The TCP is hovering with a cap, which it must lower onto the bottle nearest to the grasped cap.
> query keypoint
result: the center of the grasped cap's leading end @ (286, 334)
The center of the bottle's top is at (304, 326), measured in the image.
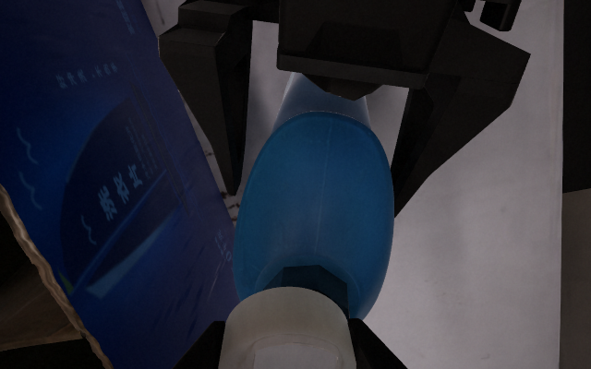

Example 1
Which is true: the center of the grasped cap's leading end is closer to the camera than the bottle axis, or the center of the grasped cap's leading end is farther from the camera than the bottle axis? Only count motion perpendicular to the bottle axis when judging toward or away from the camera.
closer

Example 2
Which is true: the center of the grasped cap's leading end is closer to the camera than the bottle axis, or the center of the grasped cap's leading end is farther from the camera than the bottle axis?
closer

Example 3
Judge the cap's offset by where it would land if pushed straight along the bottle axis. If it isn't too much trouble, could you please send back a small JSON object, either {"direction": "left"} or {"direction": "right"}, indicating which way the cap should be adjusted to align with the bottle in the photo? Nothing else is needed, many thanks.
{"direction": "right"}

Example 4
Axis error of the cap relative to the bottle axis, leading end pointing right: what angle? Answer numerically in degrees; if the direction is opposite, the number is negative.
-6.4

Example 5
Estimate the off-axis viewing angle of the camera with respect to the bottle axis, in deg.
44.1°

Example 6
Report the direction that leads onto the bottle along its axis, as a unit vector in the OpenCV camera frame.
[0.07, -0.42, 0.90]

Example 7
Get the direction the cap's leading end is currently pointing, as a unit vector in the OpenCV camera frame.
[-0.04, -0.45, 0.89]

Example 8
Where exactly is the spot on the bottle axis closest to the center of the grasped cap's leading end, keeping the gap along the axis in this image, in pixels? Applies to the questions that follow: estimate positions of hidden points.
(303, 350)

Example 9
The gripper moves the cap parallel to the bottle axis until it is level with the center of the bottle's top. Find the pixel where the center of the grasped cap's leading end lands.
(289, 311)

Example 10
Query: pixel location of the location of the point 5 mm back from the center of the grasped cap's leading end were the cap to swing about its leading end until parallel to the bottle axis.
(284, 350)
